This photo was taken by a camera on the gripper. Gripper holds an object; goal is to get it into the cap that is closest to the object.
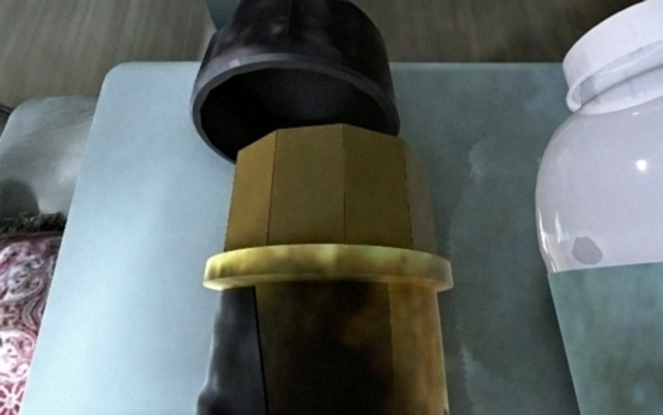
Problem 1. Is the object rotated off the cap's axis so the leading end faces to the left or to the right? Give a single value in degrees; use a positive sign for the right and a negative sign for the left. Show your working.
Leading end at (329, 181)
30 mm back along its center line: (328, 310)
If it were straight, that would be at (326, 310)
The difference has a component of 1.5 px to the right
At about 4.72 px/mm, that's 1.5 / 4.72 = 0.3 mm
Its rear end leans asin(0.3 / 30) = 1° that way, so its leading end points to the left
Final answer: -1
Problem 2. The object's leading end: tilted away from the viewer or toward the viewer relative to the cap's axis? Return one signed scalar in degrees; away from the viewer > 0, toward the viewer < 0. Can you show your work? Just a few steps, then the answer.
If it were straight, the object would be seen about 65° from end-on
It's seen about 64° from end-on
Its rear end leans 65 - 64 = 1° toward the viewer, so its leading end points away from the viewer
Final answer: +1
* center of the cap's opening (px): (298, 140)
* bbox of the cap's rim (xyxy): [200, 70, 389, 179]
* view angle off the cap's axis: 57°
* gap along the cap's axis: 11.7 mm
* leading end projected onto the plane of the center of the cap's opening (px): (330, 141)
